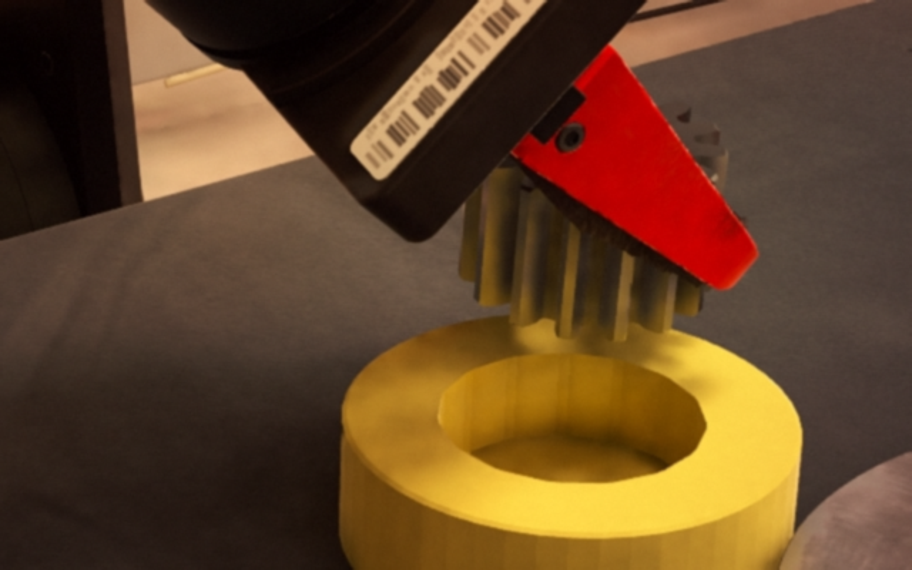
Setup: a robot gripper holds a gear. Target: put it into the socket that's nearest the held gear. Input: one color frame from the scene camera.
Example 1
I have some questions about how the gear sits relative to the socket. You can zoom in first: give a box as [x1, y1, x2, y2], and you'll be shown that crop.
[350, 100, 820, 570]
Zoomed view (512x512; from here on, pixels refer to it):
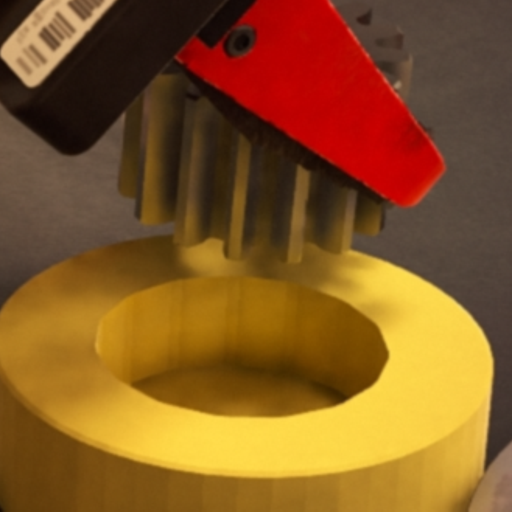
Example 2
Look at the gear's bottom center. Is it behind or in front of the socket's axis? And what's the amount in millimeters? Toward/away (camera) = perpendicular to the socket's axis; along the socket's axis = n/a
29 mm behind
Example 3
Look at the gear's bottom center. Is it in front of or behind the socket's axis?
behind
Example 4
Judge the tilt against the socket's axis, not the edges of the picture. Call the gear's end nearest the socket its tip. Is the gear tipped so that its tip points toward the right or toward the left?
Its tip points toward the left.
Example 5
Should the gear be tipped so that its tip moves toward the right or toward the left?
Its tip should move toward the right.
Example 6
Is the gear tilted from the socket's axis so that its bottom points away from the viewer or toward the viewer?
away
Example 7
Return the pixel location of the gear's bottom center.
(255, 191)
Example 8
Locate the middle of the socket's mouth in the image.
(241, 344)
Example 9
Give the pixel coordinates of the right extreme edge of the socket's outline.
(389, 353)
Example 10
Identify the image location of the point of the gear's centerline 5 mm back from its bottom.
(258, 163)
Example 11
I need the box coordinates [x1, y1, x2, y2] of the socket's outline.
[96, 276, 389, 417]
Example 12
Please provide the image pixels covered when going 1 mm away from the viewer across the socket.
3.3
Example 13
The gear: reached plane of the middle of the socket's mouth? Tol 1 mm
no
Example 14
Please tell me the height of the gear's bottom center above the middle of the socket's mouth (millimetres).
11
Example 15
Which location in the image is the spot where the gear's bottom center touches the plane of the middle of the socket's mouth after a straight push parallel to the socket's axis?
(251, 254)
